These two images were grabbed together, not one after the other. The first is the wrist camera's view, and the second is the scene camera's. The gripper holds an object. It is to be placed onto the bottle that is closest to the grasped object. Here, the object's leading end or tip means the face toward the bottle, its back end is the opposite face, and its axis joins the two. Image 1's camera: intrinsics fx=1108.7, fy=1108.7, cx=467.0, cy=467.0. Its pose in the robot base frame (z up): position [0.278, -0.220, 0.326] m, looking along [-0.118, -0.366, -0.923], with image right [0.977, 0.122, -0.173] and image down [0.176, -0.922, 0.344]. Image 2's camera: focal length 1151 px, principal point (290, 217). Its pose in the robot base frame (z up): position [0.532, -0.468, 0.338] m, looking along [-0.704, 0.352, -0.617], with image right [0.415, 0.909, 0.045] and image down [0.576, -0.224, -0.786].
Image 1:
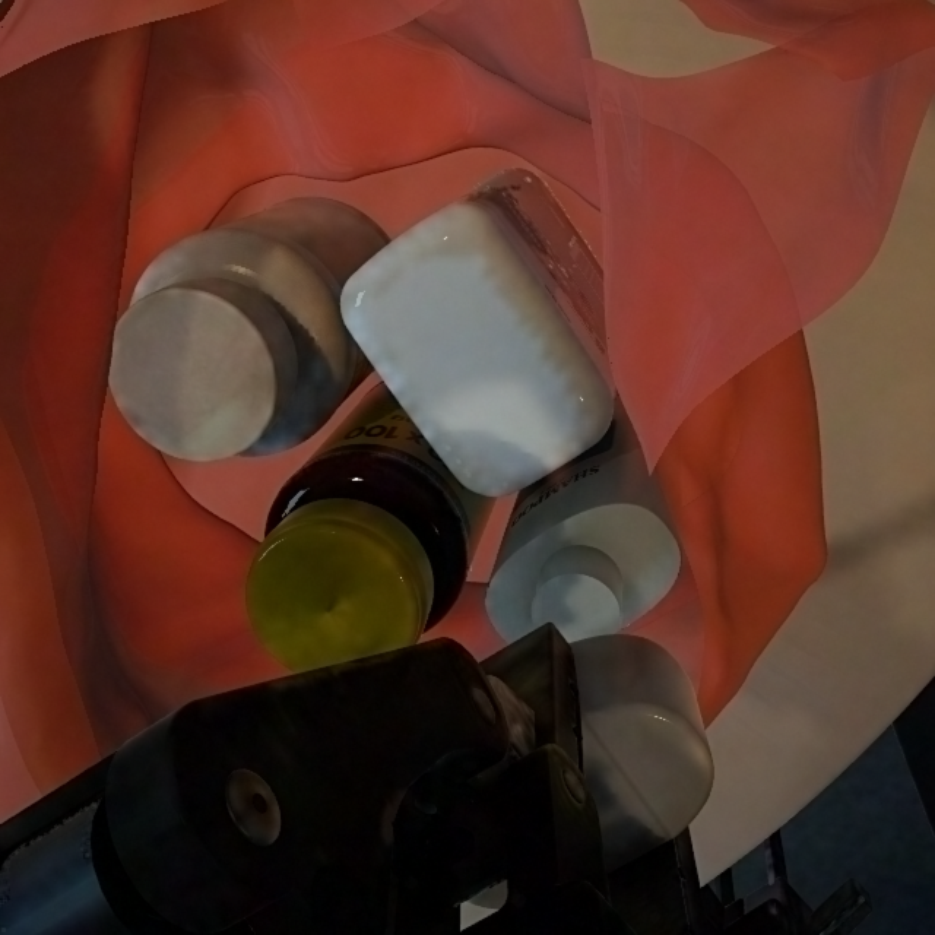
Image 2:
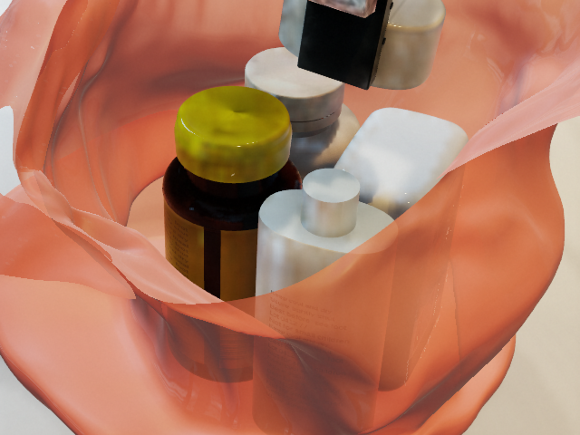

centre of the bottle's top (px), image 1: (575, 613)
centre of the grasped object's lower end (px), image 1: (560, 733)
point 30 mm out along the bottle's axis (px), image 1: (561, 692)
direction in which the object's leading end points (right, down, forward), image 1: [0.05, -0.33, 0.94]
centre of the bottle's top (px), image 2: (331, 185)
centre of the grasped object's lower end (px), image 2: (354, 50)
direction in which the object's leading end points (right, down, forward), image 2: [-0.13, 0.72, 0.69]
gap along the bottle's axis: 48 mm
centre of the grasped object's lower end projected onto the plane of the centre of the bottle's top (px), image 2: (342, 184)
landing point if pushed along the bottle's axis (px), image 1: (583, 599)
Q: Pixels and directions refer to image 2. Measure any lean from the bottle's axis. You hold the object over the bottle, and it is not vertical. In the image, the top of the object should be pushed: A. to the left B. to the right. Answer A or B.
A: A
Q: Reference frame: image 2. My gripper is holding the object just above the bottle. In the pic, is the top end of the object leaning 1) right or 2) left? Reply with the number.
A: 1
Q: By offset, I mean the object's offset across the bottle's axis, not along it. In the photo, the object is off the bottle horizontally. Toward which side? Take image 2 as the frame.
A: The right side
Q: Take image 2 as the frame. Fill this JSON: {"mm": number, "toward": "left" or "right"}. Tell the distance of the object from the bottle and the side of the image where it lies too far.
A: {"mm": 4, "toward": "right"}
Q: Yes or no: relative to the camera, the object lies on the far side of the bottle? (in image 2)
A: Yes
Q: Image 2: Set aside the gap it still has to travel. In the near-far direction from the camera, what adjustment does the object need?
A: Move it nearer the camera.
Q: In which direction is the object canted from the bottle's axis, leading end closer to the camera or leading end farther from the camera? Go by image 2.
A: farther
